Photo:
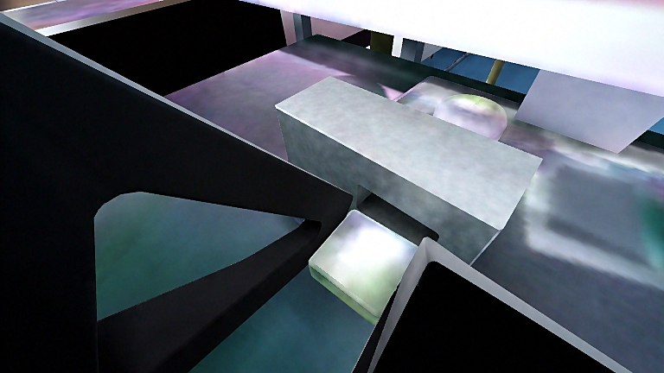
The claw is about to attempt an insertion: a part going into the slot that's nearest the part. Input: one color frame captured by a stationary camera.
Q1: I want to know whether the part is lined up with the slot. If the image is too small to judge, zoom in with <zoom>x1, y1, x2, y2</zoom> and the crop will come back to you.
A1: <zoom>310, 160, 510, 360</zoom>
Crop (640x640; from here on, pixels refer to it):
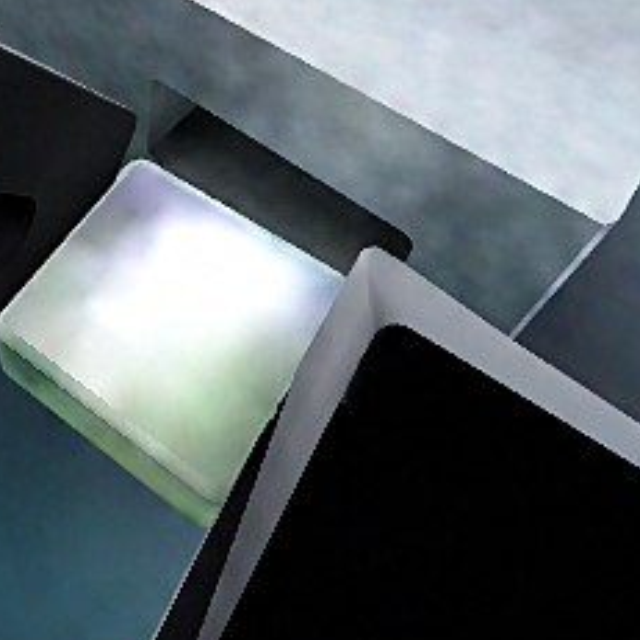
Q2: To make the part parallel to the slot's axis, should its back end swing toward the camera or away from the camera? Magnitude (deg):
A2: 2° away
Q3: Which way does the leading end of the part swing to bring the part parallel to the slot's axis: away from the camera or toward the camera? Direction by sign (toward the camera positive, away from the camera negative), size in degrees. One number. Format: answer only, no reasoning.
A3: 2
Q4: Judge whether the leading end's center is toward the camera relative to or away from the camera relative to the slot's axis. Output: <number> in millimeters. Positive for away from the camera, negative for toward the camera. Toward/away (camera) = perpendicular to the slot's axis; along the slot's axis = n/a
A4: 4.1
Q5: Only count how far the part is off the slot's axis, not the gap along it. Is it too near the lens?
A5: No
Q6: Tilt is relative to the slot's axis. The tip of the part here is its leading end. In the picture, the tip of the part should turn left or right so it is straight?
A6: right
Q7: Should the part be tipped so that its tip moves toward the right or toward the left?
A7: Its tip should move toward the right.
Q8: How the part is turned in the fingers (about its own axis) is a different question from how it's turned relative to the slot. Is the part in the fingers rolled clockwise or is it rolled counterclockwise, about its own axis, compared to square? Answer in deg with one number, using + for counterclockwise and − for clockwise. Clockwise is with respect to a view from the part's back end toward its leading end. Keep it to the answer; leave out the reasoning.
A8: 0
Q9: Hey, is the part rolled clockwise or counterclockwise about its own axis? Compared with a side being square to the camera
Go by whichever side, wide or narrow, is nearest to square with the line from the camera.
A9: Counterclockwise
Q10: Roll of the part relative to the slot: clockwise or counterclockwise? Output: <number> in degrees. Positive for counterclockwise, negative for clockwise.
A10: -1
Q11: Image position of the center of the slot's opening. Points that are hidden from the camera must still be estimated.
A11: [262, 189]
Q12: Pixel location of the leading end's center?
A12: [236, 235]
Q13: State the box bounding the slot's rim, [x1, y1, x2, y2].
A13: [147, 75, 417, 310]
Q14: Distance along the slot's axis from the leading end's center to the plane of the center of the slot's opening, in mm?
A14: 3.5 mm
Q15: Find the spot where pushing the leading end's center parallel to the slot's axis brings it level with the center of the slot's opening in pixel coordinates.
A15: [256, 212]
